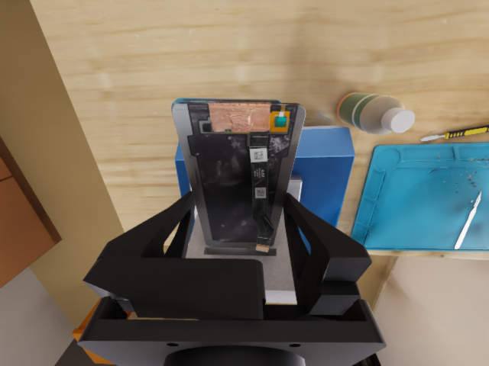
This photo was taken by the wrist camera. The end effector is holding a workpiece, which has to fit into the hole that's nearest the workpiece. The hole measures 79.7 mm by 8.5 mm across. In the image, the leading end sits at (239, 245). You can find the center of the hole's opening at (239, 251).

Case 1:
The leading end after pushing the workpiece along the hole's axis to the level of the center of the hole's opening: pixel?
(239, 247)

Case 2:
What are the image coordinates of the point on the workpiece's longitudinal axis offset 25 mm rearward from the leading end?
(239, 233)

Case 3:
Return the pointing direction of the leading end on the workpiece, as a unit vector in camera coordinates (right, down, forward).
[-0.02, 0.71, 0.70]

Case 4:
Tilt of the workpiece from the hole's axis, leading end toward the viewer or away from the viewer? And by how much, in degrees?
1° away

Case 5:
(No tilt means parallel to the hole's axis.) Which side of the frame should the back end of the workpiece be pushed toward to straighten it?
Left

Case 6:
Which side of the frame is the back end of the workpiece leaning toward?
Right

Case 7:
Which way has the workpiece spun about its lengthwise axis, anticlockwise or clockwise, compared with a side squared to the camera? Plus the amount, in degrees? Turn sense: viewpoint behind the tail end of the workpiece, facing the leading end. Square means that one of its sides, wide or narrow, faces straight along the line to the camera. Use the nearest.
1° clockwise

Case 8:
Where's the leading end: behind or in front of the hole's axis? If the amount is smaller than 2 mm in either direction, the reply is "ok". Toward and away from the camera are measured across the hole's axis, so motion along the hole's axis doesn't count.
Behind

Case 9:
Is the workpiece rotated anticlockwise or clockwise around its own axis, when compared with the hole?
Anticlockwise
